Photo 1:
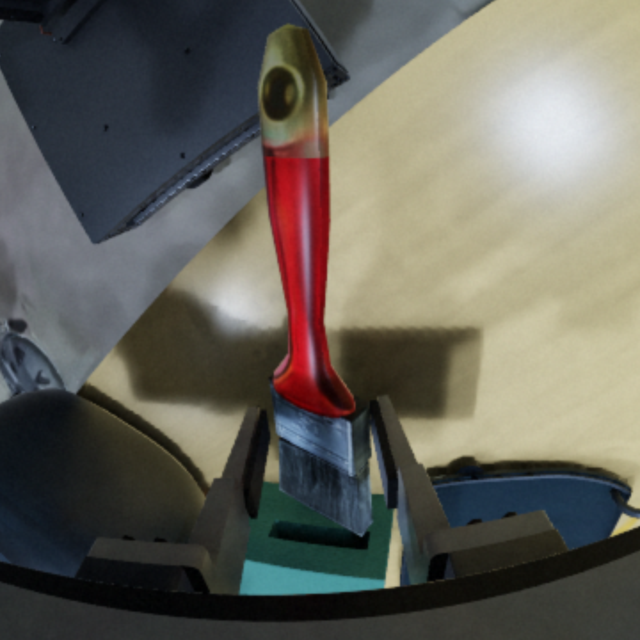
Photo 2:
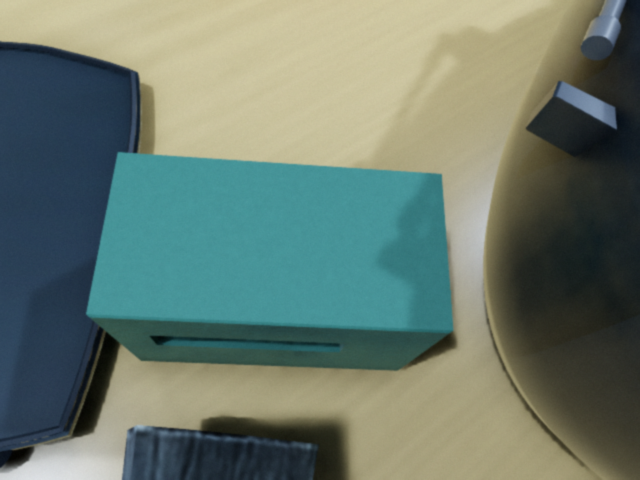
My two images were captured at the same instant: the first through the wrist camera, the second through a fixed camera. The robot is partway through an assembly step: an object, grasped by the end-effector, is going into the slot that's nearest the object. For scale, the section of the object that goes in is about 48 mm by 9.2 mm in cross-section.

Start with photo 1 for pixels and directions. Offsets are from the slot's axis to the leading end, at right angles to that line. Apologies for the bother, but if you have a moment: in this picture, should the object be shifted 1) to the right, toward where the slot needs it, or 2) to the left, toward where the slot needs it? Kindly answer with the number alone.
2
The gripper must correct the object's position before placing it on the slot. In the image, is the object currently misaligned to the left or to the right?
To the right
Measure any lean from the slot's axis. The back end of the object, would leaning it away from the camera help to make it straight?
Yes
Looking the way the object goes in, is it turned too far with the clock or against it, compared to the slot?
With it
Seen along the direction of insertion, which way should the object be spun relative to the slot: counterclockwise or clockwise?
It should be spun counterclockwise.
